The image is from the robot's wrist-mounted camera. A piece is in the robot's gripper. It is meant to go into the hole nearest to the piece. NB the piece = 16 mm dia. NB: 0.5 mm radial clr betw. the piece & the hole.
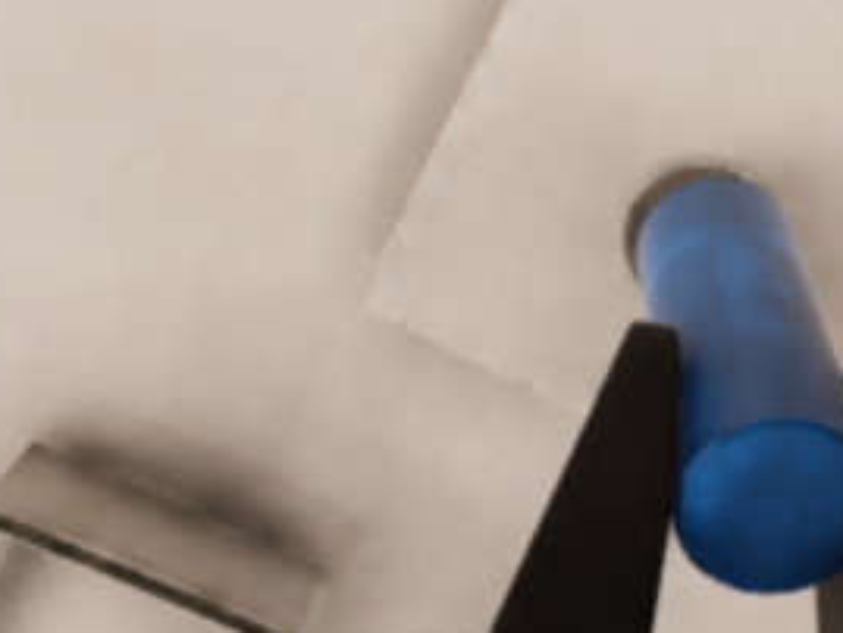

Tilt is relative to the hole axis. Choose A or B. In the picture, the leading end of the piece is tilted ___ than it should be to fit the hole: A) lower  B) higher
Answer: B

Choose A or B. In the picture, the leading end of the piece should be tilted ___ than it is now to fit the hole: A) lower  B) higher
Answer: A

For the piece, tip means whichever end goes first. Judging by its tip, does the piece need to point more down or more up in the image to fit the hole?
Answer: down

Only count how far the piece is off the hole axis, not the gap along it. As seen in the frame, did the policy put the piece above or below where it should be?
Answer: Above

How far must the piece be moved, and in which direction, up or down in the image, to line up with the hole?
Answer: 4 mm down
